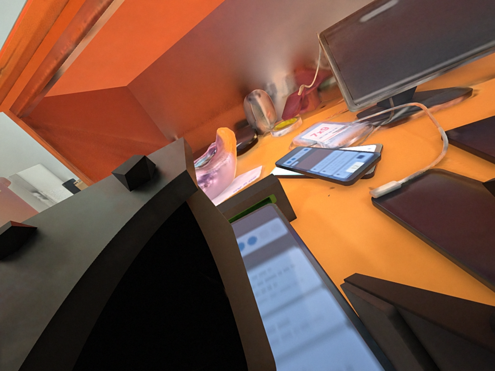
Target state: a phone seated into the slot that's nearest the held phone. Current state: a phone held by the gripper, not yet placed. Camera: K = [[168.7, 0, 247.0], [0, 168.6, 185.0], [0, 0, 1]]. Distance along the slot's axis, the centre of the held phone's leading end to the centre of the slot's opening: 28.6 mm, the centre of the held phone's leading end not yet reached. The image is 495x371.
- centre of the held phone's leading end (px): (244, 219)
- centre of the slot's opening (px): (245, 214)
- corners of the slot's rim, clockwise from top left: (218, 226), (269, 196), (272, 203), (223, 232)
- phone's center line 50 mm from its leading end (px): (258, 257)
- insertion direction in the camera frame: [-0.22, -0.40, 0.89]
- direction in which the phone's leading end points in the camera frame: [-0.21, -0.40, 0.89]
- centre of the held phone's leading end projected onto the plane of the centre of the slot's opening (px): (239, 204)
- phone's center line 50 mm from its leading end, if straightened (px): (258, 257)

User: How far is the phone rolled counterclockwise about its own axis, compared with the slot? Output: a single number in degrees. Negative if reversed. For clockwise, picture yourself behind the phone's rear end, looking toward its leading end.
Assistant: -2

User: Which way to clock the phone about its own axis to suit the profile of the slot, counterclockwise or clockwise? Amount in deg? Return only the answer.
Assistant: counterclockwise, 2°

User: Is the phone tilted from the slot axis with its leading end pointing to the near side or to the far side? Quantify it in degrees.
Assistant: 0°

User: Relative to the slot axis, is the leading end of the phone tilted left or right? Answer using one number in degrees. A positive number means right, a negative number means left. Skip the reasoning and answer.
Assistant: 0

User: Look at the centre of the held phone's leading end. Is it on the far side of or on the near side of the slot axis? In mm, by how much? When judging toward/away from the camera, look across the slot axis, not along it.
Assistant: near side, 15.8 mm

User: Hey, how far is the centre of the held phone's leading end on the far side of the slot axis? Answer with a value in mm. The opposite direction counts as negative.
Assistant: -15.8
